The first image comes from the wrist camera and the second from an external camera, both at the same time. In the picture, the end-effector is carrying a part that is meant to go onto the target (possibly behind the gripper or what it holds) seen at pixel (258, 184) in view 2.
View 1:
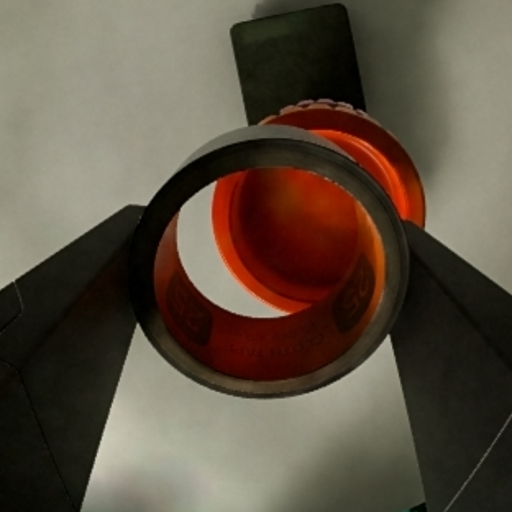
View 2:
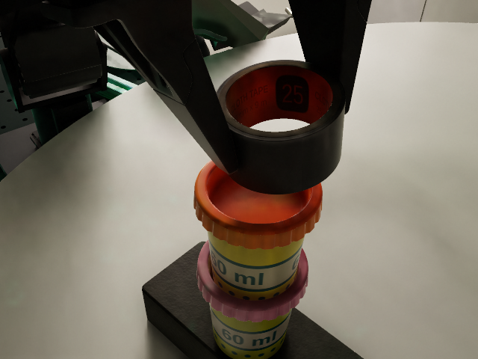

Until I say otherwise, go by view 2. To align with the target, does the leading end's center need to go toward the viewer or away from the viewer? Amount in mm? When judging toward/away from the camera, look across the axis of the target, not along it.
Toward, 7.3 mm

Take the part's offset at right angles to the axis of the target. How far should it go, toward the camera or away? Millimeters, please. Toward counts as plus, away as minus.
+7.3 mm

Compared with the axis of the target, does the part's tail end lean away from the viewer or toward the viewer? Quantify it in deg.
Toward, 5 degrees

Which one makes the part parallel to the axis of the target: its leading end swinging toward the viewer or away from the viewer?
Toward

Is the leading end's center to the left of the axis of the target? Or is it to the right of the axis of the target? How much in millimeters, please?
Right, 7.4 mm

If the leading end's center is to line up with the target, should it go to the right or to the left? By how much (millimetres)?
Left, 7.4 mm
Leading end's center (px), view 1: (267, 235)
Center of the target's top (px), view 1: (318, 219)
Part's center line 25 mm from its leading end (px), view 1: (272, 281)
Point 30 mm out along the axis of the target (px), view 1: (317, 264)
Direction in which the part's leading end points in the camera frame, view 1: [0.02, -0.14, 0.99]
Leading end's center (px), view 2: (280, 150)
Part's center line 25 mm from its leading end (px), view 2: (277, 97)
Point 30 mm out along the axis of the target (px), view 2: (262, 120)
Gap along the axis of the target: 11.7 mm
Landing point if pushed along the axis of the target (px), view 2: (278, 173)
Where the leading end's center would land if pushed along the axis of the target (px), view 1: (272, 221)

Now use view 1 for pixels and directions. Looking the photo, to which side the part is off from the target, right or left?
Left

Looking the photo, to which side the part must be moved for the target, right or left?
Right
